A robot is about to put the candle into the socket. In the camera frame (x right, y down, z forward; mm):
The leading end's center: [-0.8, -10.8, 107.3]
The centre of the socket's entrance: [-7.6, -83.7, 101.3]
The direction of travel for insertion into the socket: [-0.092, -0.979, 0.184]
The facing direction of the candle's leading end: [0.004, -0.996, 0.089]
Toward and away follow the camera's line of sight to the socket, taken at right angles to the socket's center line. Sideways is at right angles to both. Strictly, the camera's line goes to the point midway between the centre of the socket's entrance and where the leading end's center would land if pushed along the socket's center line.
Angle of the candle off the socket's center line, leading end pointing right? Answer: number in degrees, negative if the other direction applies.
6
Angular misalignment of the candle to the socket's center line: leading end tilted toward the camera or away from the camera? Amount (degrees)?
Toward, 5 deg
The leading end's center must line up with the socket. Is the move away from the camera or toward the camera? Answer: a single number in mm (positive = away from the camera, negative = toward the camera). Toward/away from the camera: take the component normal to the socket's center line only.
-19
